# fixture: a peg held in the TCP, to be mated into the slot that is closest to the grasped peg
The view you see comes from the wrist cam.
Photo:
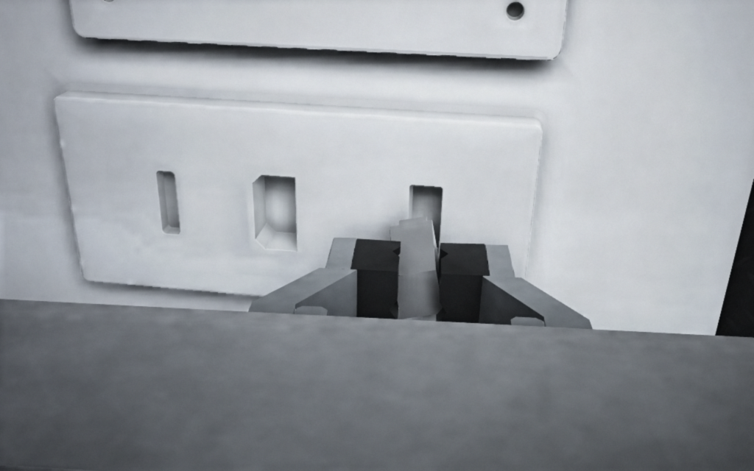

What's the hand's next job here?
Swing the peg's back end 3° left and 9° to the far side, pivoting on its leading end. Roll it 13° clockwise, as seen from its back end. Shift the peg 4.4 mm to the near side. Then guide it straight in.
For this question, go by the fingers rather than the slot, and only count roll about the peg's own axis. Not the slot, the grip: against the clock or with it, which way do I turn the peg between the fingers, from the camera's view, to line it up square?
with
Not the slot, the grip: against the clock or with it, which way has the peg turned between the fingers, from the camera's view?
against
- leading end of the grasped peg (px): [419, 254]
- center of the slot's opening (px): [424, 225]
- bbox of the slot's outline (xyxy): [406, 185, 442, 265]
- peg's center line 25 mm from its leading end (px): [418, 293]
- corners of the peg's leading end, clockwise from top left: [399, 220], [426, 216], [438, 287], [412, 292]
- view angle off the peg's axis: 19°
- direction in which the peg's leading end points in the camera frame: [0.06, -0.30, 0.95]
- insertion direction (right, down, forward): [0.14, -0.42, 0.90]
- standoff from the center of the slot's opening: 6.9 mm
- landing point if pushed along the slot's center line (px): [421, 242]
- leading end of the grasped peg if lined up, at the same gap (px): [421, 237]
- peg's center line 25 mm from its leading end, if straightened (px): [408, 308]
